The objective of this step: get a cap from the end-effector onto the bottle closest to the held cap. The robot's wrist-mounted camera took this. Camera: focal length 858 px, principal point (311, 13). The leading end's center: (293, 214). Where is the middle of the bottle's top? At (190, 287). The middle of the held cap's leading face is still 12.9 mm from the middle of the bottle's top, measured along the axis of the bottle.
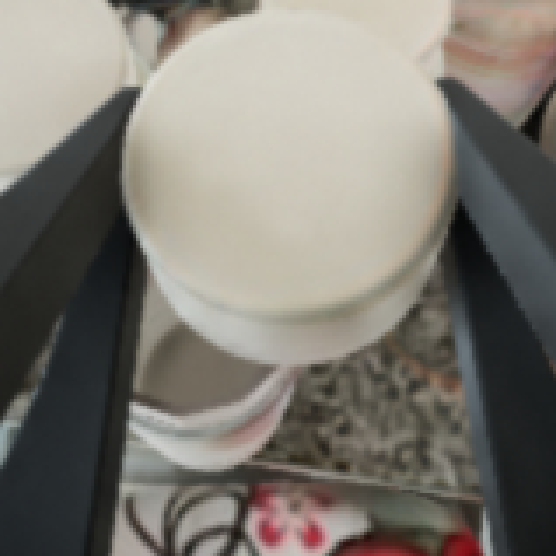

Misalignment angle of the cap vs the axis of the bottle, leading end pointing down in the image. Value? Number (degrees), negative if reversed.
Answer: 4
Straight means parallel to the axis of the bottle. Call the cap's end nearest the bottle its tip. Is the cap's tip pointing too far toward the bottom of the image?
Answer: Yes
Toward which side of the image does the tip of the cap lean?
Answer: Right
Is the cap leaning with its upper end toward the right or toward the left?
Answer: Its upper end is leaning toward the left.
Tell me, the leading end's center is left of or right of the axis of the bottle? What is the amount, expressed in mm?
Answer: right, 14.2 mm
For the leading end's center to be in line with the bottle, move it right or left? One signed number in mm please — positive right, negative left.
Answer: -14.2
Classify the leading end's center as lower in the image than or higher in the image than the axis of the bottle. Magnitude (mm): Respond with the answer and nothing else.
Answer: higher, 7.1 mm
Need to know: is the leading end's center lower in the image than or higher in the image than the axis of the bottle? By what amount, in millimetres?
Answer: higher, 7.1 mm
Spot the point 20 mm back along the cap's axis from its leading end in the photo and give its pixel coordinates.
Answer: (291, 152)
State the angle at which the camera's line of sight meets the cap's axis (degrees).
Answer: 21°
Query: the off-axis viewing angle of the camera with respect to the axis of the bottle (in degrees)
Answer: 13°
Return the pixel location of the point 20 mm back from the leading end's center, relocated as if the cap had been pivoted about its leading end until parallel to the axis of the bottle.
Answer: (301, 164)
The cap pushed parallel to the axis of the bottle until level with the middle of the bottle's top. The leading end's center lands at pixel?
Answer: (289, 240)
